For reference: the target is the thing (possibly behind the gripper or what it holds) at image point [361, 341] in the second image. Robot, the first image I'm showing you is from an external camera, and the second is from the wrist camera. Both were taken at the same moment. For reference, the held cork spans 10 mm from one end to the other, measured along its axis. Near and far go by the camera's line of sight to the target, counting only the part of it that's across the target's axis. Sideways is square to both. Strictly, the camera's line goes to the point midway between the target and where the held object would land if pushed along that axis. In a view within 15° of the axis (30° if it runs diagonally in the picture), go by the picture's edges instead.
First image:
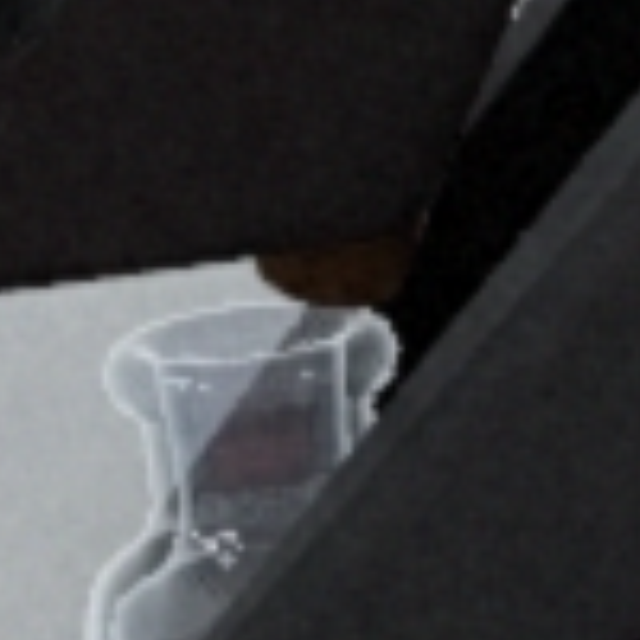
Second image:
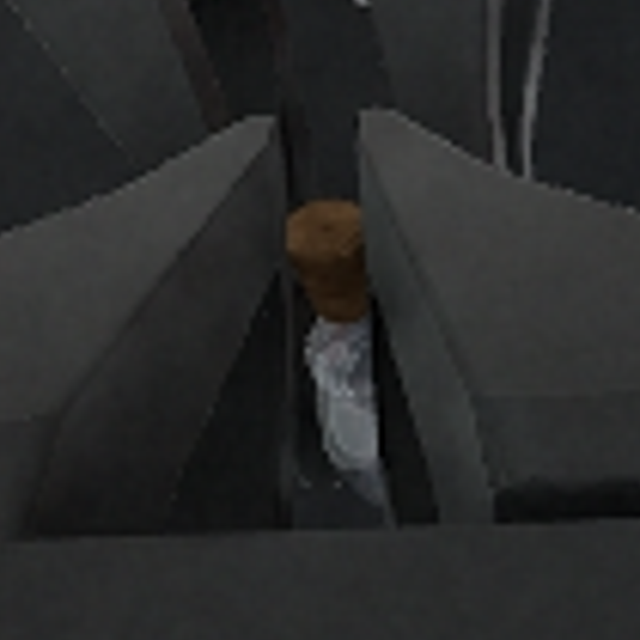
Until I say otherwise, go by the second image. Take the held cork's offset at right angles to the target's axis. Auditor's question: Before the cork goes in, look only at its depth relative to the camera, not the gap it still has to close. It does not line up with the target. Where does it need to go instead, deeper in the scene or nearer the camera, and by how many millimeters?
Nearer the camera, 3 mm

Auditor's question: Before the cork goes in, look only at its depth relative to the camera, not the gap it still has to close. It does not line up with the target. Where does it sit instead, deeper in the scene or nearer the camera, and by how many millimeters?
Deeper in the scene, 3 mm

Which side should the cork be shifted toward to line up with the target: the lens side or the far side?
the lens side

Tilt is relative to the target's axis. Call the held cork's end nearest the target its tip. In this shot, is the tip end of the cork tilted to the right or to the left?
It's tilted to the left.

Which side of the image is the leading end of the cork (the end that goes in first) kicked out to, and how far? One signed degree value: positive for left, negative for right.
11°

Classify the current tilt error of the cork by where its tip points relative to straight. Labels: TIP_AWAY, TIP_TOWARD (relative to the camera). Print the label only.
TIP_TOWARD

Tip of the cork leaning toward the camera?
Yes

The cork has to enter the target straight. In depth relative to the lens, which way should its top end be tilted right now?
Toward the lens
